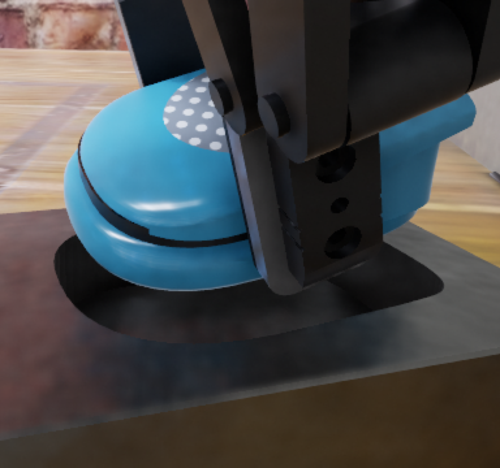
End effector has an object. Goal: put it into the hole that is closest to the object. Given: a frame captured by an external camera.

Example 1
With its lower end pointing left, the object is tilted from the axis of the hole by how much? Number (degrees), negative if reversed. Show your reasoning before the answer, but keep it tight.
Lower end at [232, 198]
10 mm back along its center line: [235, 160]
If it were straight, that would be at [235, 155]
The difference has a component of 0.4 px right
At about 4.64 px/mm, that's 0.4 / 4.64 = 0.1 mm
Its tail end leans asin(0.1 / 10) = 1° that way, so its lower end points left
Answer: 1

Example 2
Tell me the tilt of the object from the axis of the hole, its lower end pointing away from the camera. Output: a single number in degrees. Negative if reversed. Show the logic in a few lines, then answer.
If it were straight, the object would be seen about 72° from end-on
It's seen about 56° from end-on
Its tail end leans 72 - 56 = 16° closer to the camera, so its lower end points farther from the camera
Answer: 16

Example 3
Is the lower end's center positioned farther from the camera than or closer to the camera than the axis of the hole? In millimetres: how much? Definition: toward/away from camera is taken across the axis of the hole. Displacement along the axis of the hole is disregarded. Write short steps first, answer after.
Lower end at [232, 198], hole at [235, 262]
Gap along the axis ≈ 9.9 mm
Pushed straight in, it lands at [229, 239]
Its miss has a component of 22.4 px farther from the camera
Scale that way ≈ 1.73 px/mm
Offset = 22.4 / 1.73 = 12.9 mm
Answer: 12.9 mm farther

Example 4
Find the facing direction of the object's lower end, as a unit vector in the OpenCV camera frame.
[0.03, 0.80, 0.60]

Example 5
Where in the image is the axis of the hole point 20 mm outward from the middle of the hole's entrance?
[242, 171]
